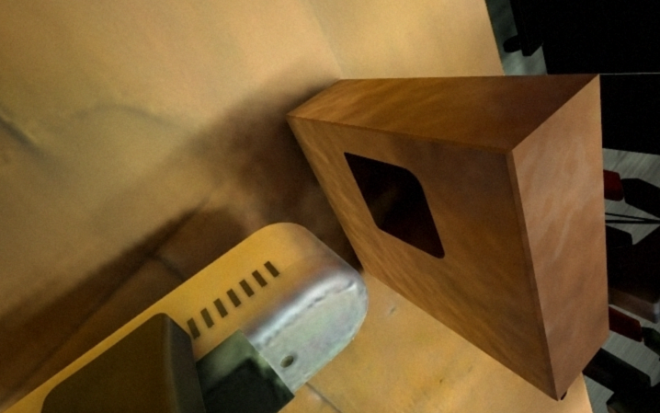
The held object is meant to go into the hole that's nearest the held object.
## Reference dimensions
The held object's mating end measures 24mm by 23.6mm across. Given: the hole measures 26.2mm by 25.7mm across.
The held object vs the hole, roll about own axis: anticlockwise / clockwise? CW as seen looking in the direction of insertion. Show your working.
Across its leading end, its midline runs from [312, 236] to [370, 286]
Matched to the hole, that would run from [314, 240] to [368, 281]
So it's rolled about 8° clockwise
Answer: Clockwise
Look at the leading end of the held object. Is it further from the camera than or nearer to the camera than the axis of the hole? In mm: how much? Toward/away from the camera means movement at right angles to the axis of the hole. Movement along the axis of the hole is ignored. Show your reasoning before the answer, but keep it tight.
Leading end at [338, 258], hole at [392, 204]
Gap along the axis ≈ 17.9 mm
Pushed straight in, it lands at [394, 212]
Its miss has a component of 3.1 px further from the camera
Scale that way ≈ 1.73 px/mm
Offset = 3.1 / 1.73 = 1.8 mm
Answer: Further, 1.8 mm
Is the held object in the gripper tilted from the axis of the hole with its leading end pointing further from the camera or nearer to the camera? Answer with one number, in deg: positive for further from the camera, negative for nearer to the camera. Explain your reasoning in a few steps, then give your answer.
If it were straight, the held object would be seen about 77° from end-on
It's seen about 78° from end-on
Its back end leans 78 - 77 = 1° further from the camera, so its leading end points nearer to the camera
Answer: -1
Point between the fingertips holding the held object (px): [178, 405]
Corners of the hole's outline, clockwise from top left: [341, 151], [416, 170], [448, 264], [377, 228]
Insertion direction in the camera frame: [0.76, -0.59, 0.29]
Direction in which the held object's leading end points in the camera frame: [0.77, -0.57, 0.28]
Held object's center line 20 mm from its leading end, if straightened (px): [267, 318]
